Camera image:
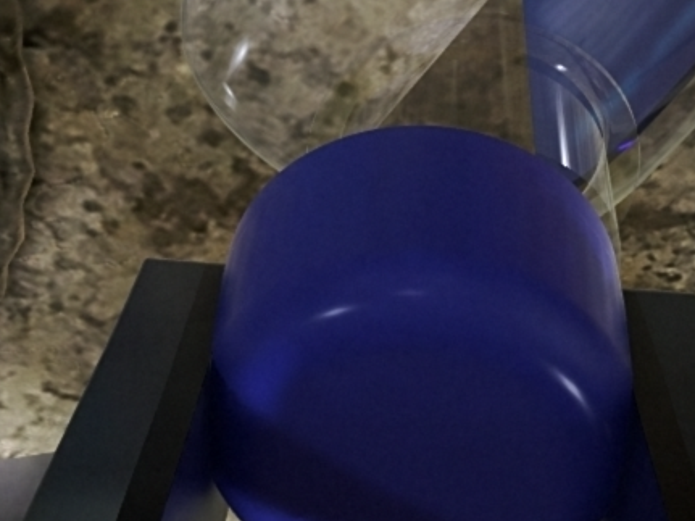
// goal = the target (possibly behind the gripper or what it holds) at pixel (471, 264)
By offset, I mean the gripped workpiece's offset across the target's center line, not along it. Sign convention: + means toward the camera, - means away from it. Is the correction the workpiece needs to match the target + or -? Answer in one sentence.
The correction is -.

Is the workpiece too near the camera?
Yes

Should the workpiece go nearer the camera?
No

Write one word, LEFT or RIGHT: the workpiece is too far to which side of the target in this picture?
LEFT

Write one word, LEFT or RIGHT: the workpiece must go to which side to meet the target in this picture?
RIGHT

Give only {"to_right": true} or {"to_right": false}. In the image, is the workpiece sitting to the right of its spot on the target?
{"to_right": false}

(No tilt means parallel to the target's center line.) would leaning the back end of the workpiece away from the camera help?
yes
